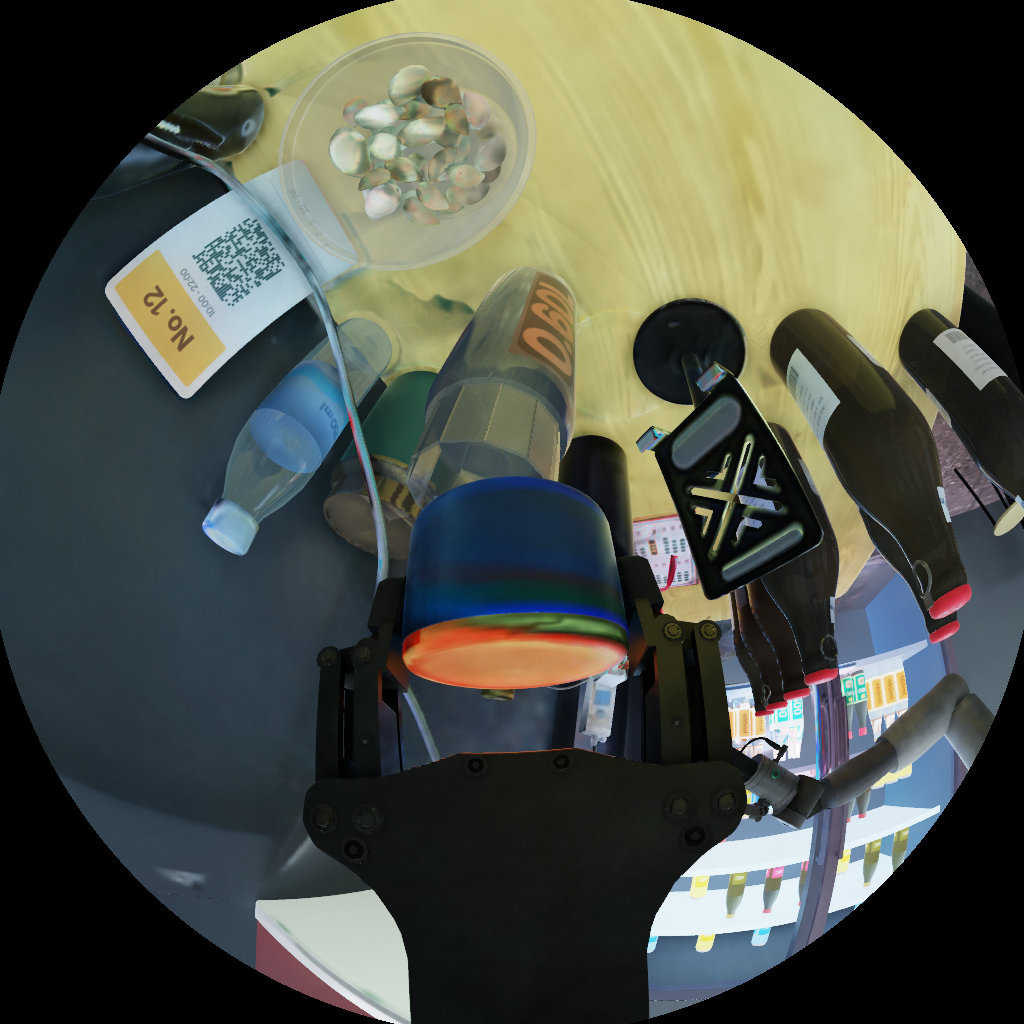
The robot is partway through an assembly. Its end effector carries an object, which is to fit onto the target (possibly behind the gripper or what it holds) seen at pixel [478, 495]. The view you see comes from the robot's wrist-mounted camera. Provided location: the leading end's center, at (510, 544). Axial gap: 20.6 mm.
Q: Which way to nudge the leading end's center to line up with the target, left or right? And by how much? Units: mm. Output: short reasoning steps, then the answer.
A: Leading end at (510, 544), target at (478, 495)
Gap along the axis ≈ 20.6 mm
Pushed straight on, it lands at (519, 494)
Its miss has a component of 39.3 px right
Scale that way ≈ 2.79 px/mm
Offset = 39.3 / 2.79 = 14.1 mm
Answer: left, 14.1 mm

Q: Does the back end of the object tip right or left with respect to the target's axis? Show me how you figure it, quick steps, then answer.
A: Leading end at (510, 544)
30 mm back along its center line: (514, 633)
If it were straight, that would be at (494, 633)
The difference has a component of 19.4 px right
At about 3.57 px/mm, that's 19.4 / 3.57 = 5.4 mm
Its back end leans asin(5.4 / 30) = 10° that way, so its leading end points left
Answer: right

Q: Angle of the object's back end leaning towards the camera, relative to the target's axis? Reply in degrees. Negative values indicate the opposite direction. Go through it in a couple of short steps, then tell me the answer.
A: Leading end at (510, 544)
30 mm back along its center line: (514, 633)
If it were straight, that would be at (494, 633)
The difference has a component of 1.8 px towards the camera
At about 1.08 px/mm, that's 1.8 / 1.08 = 1.7 mm
Its back end leans asin(1.7 / 30) = 3° that way, so its leading end points away from the camera
Answer: +3

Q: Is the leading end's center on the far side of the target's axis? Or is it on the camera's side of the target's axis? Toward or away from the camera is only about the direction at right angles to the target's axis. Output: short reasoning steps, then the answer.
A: Leading end at (510, 544), target at (478, 495)
Gap along the axis ≈ 20.6 mm
Pushed straight on, it lands at (519, 494)
Its miss has a component of 10.1 px towards the camera
Scale that way ≈ 1.73 px/mm
Offset = 10.1 / 1.73 = 5.8 mm
Answer: camera's side

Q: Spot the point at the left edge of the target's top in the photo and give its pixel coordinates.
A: (405, 479)

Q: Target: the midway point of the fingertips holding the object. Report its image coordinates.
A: (512, 583)

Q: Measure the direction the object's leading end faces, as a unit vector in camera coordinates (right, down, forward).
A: [-0.04, -0.79, 0.62]

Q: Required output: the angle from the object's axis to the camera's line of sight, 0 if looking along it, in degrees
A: 57°

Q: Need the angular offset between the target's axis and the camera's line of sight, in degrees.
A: 52°
